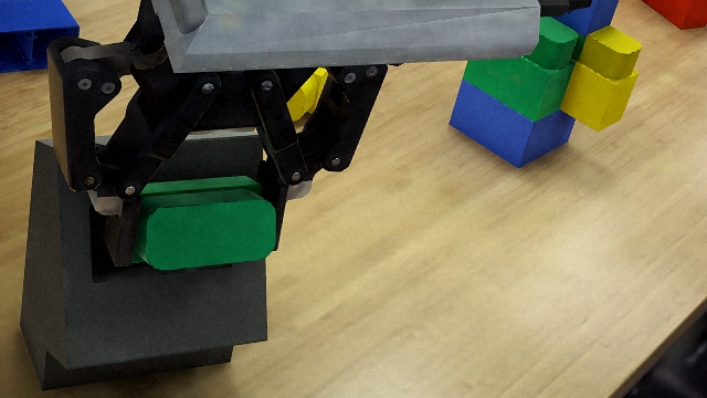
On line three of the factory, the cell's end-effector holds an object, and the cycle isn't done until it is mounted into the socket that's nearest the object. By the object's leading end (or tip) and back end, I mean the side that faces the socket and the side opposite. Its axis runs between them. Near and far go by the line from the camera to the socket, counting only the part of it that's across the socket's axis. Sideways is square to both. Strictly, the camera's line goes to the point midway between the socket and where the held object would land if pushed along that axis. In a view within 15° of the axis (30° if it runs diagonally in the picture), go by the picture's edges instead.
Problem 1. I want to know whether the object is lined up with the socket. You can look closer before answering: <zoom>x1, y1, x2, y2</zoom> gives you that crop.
<zoom>40, 50, 320, 330</zoom>
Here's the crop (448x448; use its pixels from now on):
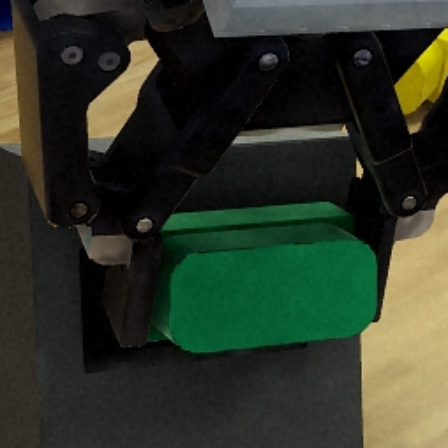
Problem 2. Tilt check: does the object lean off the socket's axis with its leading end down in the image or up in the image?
up
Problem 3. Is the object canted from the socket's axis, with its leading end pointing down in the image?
no
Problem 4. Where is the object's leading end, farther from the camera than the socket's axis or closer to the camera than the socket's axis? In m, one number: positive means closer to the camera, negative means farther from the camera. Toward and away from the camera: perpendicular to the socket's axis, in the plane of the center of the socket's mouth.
-0.0023
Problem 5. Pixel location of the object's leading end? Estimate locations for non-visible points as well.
(228, 262)
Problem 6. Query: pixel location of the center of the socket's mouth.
(196, 299)
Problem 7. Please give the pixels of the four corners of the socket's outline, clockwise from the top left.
(78, 248), (304, 227), (307, 348), (84, 374)
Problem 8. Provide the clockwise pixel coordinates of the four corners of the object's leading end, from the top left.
(120, 217), (330, 201), (329, 304), (122, 325)
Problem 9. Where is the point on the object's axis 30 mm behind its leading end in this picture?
(264, 287)
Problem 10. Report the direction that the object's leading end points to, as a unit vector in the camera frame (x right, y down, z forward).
[-0.44, -0.22, 0.87]
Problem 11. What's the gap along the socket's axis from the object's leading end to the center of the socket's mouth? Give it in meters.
0.0041 m
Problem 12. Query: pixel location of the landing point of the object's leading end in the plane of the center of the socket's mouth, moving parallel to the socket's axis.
(223, 260)
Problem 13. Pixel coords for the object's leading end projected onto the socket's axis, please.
(201, 302)
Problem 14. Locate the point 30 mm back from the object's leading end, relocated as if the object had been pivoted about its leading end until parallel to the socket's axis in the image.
(265, 278)
